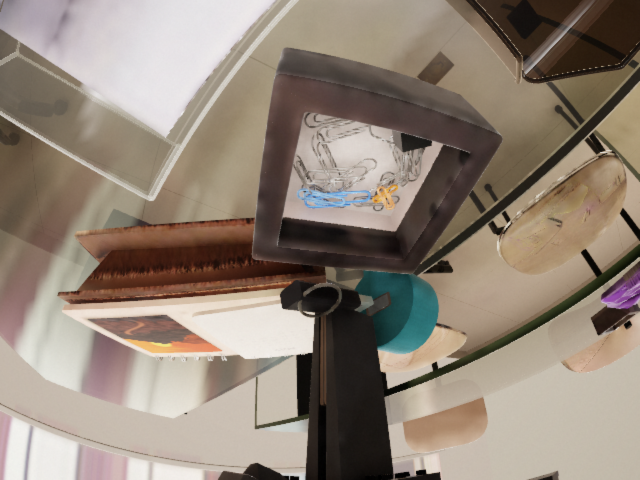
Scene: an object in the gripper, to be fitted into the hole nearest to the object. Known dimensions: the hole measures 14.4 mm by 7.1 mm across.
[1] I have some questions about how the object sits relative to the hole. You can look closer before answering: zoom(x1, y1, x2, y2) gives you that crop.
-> zoom(270, 220, 420, 370)
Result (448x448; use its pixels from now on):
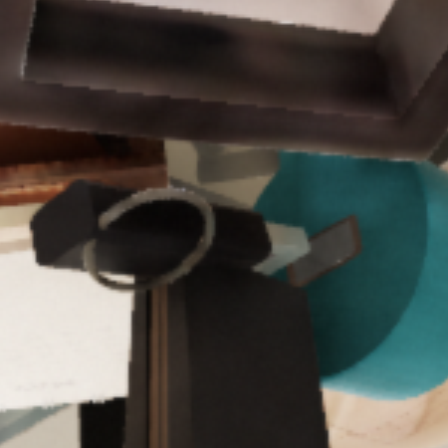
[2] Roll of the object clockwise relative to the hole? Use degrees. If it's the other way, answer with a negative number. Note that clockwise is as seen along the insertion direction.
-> -1.7
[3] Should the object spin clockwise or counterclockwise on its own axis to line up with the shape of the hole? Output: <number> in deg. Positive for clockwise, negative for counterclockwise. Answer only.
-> 1.7
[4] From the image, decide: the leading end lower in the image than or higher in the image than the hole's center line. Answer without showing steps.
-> Lower
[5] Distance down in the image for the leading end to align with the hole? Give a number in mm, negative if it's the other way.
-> -2.8
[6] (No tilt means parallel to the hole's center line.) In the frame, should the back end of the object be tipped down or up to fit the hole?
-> up
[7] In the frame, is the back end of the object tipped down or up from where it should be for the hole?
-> down
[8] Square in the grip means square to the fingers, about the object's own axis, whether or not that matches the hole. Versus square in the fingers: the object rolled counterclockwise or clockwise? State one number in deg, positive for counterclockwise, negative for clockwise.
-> -0.8
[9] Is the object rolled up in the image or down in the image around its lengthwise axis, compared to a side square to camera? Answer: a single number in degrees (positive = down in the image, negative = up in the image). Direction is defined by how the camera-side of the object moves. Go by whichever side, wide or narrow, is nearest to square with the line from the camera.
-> -30.8
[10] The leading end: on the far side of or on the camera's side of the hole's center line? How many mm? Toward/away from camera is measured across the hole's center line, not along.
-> Camera's side, 3.0 mm
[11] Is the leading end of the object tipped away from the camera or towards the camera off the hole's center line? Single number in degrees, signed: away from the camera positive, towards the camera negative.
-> 8.7
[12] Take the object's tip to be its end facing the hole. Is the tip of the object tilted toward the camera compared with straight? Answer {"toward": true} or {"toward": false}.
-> {"toward": false}
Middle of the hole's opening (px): [322, 252]
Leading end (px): [281, 254]
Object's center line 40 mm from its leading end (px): [100, 229]
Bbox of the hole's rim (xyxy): [291, 218, 355, 285]
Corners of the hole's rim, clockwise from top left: [291, 251], [349, 218], [355, 253], [296, 285]
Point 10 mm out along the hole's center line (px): [285, 237]
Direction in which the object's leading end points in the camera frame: [0.73, 0.23, 0.64]
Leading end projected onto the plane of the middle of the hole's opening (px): [327, 271]
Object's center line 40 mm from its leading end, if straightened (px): [91, 179]
